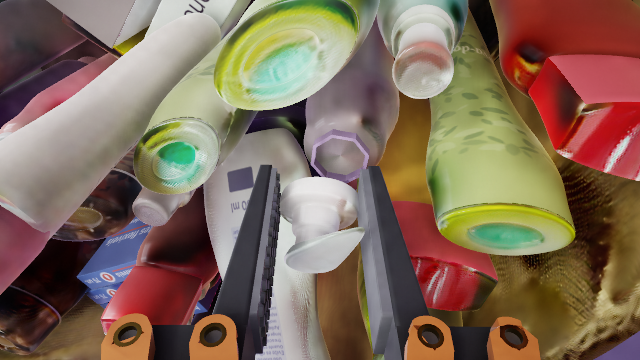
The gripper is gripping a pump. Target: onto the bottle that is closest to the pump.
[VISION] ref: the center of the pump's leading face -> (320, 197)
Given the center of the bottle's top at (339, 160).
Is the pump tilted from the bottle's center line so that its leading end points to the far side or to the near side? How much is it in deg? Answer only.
16.0° to the near side

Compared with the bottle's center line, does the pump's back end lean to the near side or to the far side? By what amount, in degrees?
16.0° to the far side

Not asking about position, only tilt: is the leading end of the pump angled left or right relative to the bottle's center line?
left

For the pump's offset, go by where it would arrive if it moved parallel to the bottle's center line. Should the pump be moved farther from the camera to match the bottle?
No

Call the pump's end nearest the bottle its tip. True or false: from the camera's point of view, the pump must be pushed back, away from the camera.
False
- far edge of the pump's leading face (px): (316, 216)
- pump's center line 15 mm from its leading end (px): (317, 231)
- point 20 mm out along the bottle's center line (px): (334, 188)
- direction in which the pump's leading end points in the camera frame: [0.07, -0.81, 0.57]
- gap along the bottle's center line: 22.7 mm
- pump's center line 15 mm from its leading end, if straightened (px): (315, 223)
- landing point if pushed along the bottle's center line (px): (327, 164)
